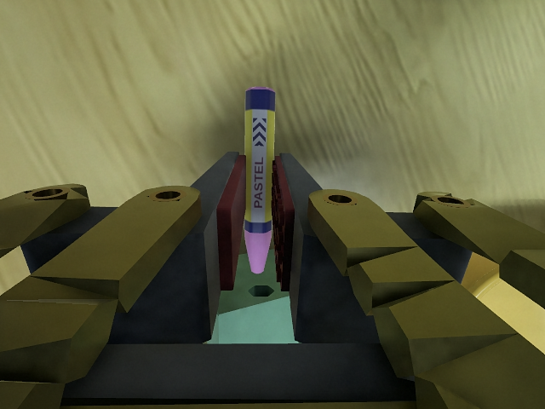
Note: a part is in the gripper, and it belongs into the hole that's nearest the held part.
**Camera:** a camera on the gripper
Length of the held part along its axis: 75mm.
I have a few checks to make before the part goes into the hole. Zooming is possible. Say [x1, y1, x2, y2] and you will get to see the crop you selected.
[180, 180, 350, 350]
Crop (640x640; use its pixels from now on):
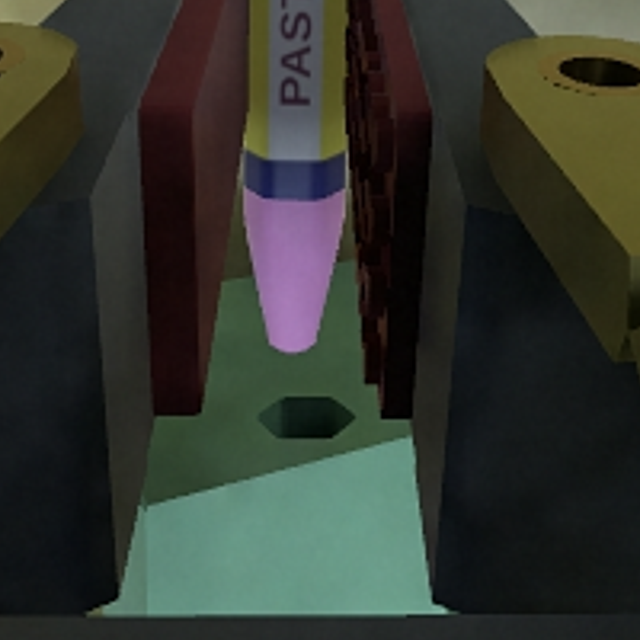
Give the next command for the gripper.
Swing the part's tail end 3° to the far side, pivoting on its leading end. Move the part 0.2 cm right and 0.7 cm to the far side. Then guide it straight in.
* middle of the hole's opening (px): (306, 417)
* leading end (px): (292, 345)
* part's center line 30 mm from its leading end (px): (296, 94)
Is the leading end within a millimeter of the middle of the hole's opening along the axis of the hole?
no
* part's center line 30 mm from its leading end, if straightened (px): (292, 92)
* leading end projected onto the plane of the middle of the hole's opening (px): (291, 445)
